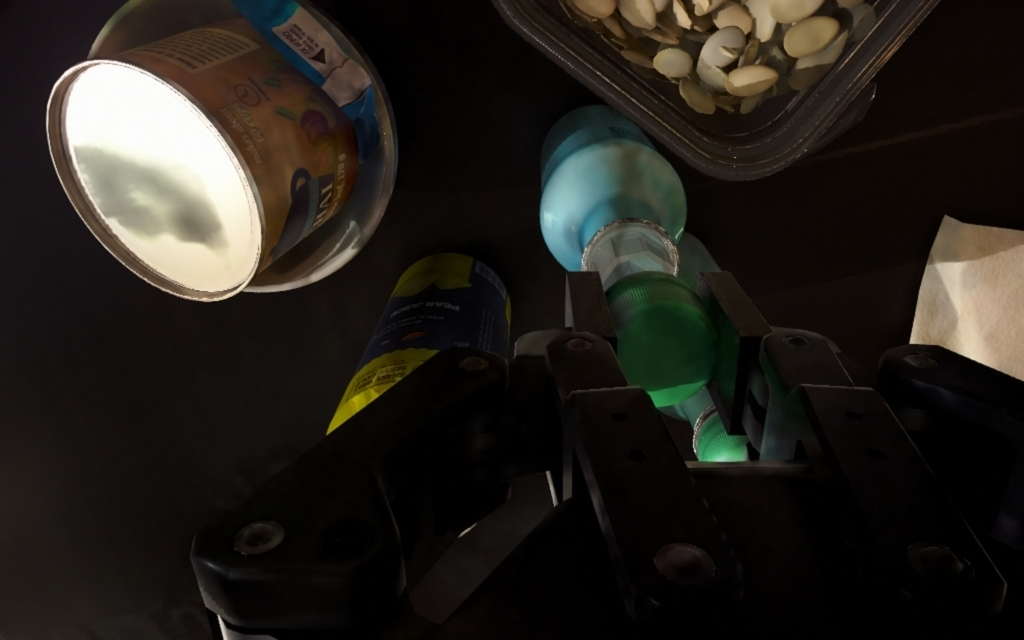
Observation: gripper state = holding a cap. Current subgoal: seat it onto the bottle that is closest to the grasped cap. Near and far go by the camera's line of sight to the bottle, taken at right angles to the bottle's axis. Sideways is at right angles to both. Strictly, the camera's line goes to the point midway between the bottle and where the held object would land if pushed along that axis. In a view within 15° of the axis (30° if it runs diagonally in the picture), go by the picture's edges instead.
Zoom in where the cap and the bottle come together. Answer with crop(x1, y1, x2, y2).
crop(540, 210, 760, 430)
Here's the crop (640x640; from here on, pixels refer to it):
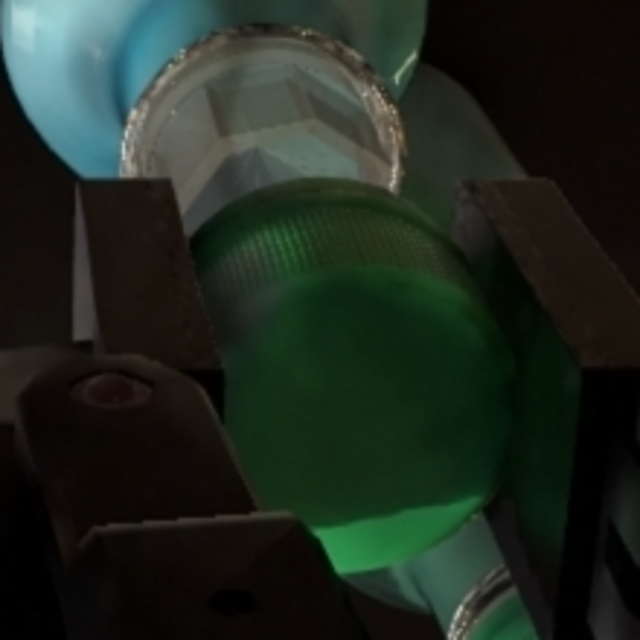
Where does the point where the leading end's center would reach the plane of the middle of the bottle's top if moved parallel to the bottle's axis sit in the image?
[289, 259]
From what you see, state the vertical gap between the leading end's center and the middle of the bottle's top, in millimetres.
12.9 mm
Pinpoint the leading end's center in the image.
[310, 321]
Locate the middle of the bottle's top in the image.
[287, 234]
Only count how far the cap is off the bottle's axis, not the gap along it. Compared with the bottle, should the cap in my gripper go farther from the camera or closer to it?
It should go closer to the camera.
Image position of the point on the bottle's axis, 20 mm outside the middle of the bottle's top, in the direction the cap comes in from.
[321, 331]
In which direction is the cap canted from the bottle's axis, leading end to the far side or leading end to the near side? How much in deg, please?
near side, 0.6°
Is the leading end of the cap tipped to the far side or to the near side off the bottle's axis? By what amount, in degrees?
near side, 0.6°
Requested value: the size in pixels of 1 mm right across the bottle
12.0
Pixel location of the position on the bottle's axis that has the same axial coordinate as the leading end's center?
[308, 294]
